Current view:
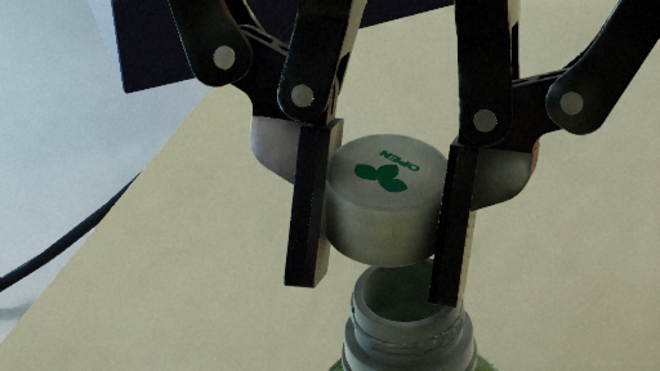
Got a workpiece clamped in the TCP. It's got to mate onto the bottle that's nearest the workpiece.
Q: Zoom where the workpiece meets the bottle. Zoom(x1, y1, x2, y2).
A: zoom(260, 111, 520, 371)
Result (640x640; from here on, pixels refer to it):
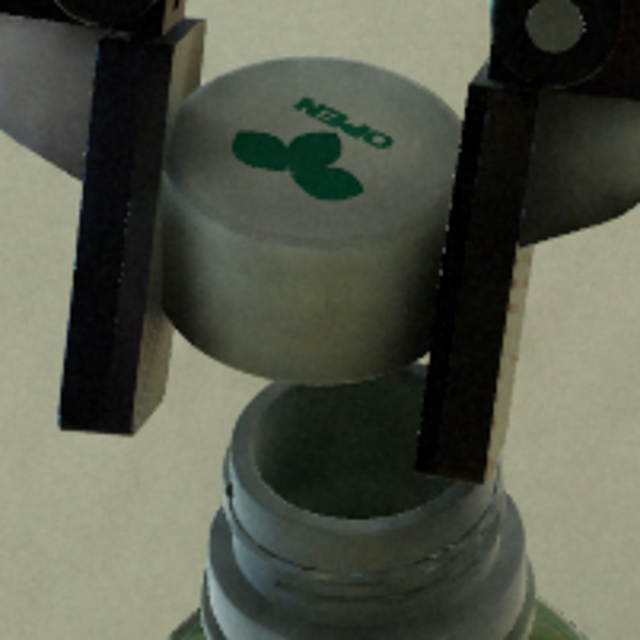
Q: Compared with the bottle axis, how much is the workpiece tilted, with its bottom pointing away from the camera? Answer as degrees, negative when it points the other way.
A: -2
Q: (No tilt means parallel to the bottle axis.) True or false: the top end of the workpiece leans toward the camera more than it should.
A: False
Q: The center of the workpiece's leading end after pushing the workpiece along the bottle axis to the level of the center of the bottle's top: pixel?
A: [318, 411]
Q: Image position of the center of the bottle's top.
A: [361, 442]
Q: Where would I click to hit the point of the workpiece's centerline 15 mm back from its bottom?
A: [316, 165]
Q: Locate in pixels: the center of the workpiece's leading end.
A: [311, 288]
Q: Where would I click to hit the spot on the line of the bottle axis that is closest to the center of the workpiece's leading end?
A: [355, 319]
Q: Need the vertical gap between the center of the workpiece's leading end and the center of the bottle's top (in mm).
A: 15.9 mm
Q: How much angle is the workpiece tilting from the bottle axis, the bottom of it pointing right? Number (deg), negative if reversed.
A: -4
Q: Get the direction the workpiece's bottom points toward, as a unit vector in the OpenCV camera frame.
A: [-0.02, 0.78, 0.63]
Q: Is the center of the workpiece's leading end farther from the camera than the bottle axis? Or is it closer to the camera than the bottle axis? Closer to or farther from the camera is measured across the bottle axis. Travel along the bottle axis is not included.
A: farther
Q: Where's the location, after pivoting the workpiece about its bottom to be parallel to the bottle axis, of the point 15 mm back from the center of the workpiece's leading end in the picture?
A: [305, 169]
